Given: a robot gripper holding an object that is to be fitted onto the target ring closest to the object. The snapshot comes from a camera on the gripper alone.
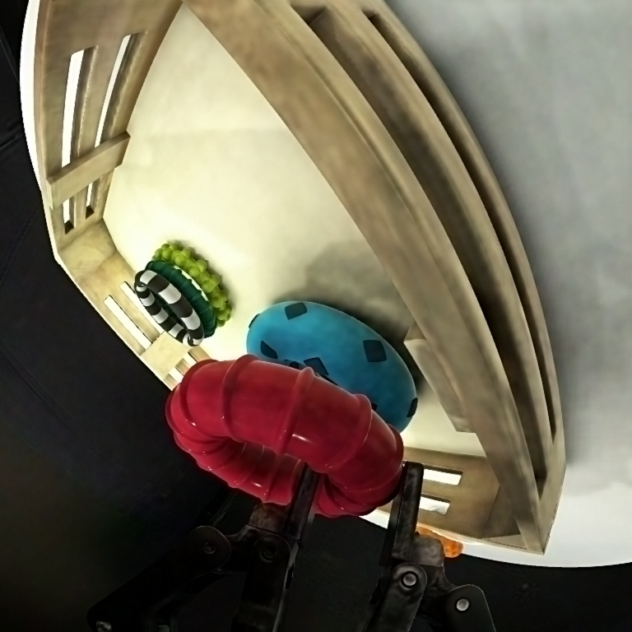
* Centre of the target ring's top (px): [312, 401]
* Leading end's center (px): [292, 422]
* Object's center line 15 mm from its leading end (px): [279, 453]
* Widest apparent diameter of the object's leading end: 199 px
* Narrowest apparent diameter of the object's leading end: 95 px
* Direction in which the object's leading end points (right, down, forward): [0.28, -0.63, 0.72]
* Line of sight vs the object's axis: 63 degrees
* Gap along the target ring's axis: 21.5 mm
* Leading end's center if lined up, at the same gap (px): [288, 435]
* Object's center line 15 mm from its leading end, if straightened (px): [271, 451]
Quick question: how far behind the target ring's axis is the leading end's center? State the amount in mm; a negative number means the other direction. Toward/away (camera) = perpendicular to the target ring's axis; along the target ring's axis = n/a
-23.9
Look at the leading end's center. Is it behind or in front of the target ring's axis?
In front
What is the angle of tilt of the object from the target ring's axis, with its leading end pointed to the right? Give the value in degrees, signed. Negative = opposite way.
-12
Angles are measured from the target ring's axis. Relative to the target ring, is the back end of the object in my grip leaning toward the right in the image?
Yes
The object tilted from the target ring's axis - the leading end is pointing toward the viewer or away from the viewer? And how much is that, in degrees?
13 degrees away
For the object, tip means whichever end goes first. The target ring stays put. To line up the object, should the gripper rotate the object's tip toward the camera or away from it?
Rotate the tip 13° toward the camera.
